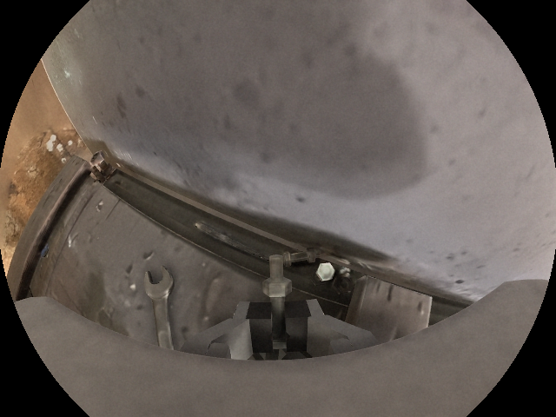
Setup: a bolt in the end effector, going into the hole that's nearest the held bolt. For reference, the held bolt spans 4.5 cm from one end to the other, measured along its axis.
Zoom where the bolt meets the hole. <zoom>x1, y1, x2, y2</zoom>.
<zoom>200, 260, 330, 390</zoom>
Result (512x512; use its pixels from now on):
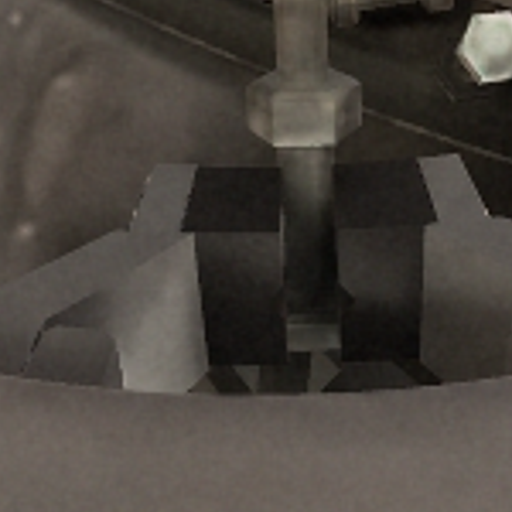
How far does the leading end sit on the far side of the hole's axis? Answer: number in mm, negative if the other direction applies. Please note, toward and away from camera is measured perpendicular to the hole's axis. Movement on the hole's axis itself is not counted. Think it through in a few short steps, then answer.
Leading end at [312, 328], hole at [285, 368]
Gap along the axis ≈ 4.4 mm
Pushed straight in, it lands at [309, 354]
Its miss has a component of 16.1 px further from the camera
Scale that way ≈ 4.73 px/mm
Offset = 16.1 / 4.73 = 3.4 mm
Final answer: 3.4
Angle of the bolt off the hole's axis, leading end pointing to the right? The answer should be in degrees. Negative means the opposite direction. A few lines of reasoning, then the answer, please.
Leading end at [312, 328]
30 mm back along its center line: [304, 111]
If it were straight, that would be at [332, 112]
The difference has a component of 27.9 px to the left
At about 9.13 px/mm, that's 27.9 / 9.13 = 3.1 mm
Its tail end leans asin(3.1 / 30) = 6° that way, so its leading end points to the right
Final answer: 6
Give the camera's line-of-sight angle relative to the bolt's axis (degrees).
53
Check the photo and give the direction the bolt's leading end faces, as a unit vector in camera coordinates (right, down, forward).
[0.03, 1.00, -0.06]
